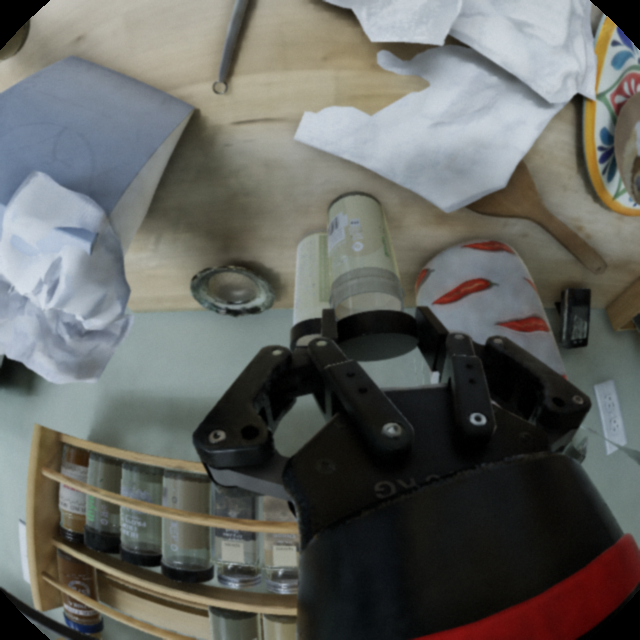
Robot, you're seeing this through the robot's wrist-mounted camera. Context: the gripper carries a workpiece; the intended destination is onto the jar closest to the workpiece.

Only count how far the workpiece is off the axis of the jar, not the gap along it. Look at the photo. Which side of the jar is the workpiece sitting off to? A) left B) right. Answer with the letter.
B
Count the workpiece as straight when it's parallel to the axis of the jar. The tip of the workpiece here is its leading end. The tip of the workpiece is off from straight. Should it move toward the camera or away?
away
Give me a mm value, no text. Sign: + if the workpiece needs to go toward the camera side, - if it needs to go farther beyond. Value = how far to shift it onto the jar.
-4
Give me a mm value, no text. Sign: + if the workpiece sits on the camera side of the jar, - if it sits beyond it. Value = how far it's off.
4
